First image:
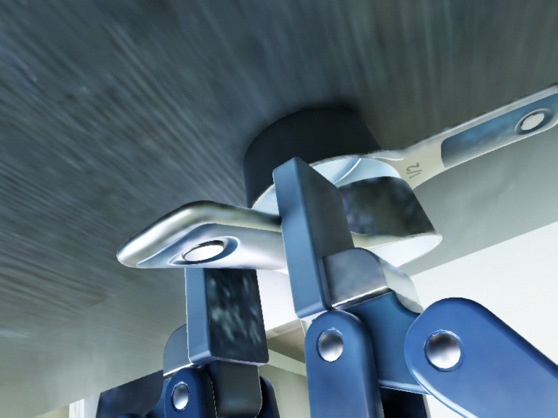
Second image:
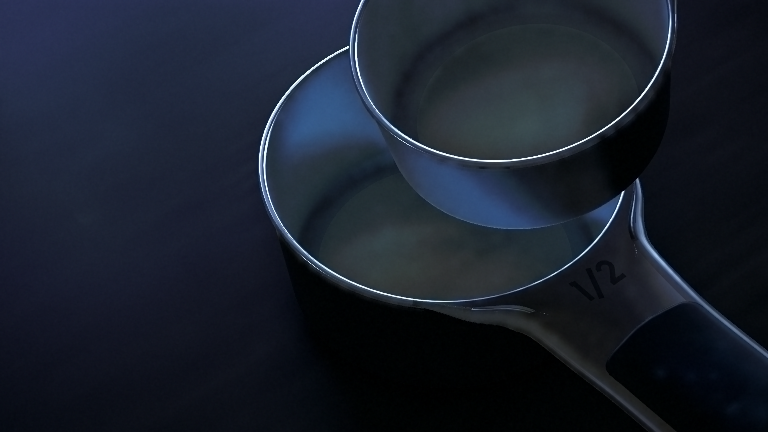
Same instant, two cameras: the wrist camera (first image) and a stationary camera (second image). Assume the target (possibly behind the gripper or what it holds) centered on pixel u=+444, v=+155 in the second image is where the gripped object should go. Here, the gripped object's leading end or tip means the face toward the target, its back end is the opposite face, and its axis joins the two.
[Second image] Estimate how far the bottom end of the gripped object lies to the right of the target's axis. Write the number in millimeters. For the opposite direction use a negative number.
15.8
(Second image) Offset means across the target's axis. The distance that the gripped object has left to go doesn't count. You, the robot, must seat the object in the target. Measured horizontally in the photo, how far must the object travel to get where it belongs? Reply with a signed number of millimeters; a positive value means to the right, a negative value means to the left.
-15.8 mm
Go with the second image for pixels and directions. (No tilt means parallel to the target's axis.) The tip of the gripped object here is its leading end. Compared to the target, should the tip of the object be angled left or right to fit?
Left.
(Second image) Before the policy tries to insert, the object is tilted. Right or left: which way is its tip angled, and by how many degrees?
Right, 9 degrees
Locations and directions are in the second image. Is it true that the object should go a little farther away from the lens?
No
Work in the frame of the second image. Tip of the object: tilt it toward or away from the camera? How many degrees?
Toward, 7°
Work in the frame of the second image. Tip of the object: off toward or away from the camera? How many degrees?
Away, 7°
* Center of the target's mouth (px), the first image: (326, 211)
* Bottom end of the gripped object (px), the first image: (344, 208)
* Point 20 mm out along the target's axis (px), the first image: (340, 249)
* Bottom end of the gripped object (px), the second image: (527, 114)
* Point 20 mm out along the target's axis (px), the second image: (444, 84)
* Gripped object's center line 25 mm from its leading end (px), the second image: (510, 32)
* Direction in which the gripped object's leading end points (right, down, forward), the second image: [0.19, 0.54, 0.82]
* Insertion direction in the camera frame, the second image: [0.03, 0.64, 0.77]
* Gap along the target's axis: 10.0 mm
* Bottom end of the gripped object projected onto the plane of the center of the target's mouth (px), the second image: (525, 149)
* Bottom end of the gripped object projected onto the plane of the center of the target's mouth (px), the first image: (336, 189)
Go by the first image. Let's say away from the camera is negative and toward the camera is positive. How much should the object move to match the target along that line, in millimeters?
-14.0 mm
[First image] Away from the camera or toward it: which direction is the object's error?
Toward the camera.
